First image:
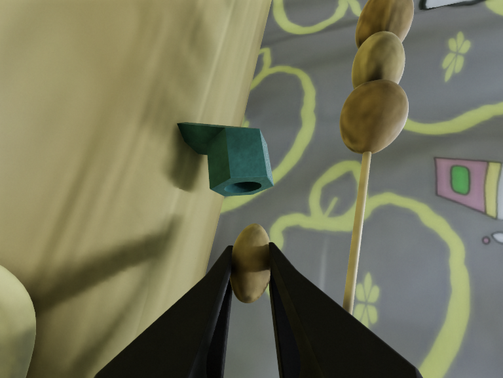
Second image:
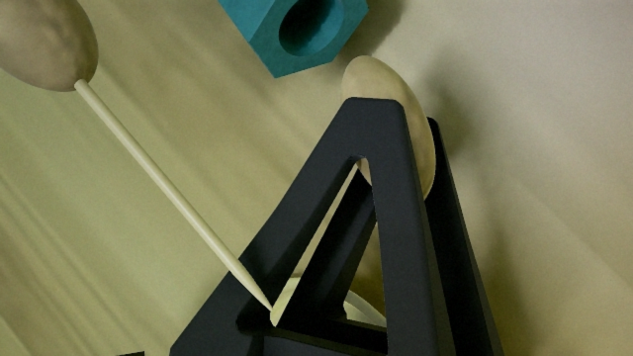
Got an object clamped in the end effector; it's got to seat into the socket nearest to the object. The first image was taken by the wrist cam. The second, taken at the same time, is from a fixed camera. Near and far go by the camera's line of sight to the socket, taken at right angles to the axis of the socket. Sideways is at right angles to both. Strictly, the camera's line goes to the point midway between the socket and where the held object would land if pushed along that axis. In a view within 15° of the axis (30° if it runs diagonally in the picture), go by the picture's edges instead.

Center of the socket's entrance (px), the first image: (243, 187)
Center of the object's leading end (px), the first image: (255, 224)
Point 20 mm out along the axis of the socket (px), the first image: (247, 219)
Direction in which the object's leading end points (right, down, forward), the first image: [0.12, -0.80, 0.59]
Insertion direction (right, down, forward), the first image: [-0.13, -0.95, 0.29]
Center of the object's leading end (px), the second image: (358, 57)
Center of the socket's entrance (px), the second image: (311, 25)
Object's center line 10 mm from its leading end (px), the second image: (370, 91)
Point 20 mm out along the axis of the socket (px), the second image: (347, 69)
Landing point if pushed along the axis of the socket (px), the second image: (315, 5)
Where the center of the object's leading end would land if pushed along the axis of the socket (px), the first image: (251, 189)
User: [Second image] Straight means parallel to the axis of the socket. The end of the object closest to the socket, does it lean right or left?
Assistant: It leans right.
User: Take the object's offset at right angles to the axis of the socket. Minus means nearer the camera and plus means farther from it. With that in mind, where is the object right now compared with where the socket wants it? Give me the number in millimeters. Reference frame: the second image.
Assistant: -5.4 mm
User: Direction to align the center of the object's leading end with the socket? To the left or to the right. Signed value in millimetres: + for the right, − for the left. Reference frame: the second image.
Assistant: -4.3
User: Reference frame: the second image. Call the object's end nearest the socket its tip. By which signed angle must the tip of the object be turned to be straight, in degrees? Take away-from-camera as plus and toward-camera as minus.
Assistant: +17°
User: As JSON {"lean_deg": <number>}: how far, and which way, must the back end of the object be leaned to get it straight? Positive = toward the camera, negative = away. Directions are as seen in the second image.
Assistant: {"lean_deg": 17}
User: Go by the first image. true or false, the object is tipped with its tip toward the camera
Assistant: false
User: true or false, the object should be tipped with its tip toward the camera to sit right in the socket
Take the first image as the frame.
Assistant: true
